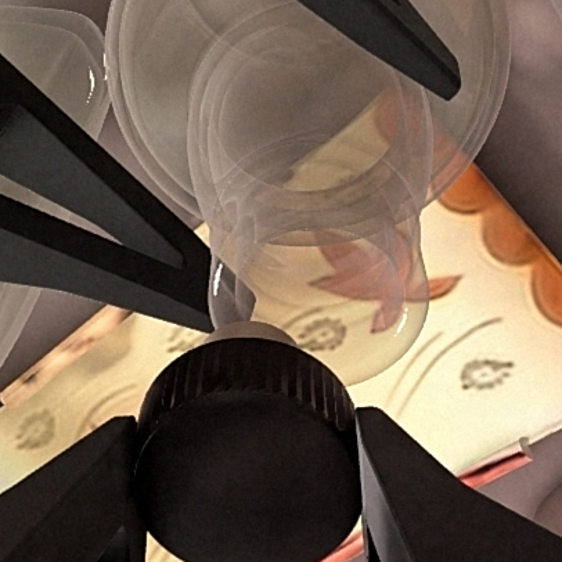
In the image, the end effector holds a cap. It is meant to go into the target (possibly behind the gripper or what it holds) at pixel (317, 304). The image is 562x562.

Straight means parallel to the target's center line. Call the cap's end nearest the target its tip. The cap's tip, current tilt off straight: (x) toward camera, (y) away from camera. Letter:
y
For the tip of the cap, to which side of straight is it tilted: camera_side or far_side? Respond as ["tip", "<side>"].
["tip", "far_side"]
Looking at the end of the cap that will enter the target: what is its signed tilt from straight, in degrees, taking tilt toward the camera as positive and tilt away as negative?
-2.5°
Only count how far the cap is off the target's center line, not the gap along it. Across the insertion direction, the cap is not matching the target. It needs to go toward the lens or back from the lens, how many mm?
Toward the lens, 9.3 mm.
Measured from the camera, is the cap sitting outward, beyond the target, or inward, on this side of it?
Outward
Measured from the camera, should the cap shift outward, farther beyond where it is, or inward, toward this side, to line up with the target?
Inward
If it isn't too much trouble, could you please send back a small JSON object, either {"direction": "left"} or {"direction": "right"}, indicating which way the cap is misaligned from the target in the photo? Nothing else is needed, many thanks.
{"direction": "left"}
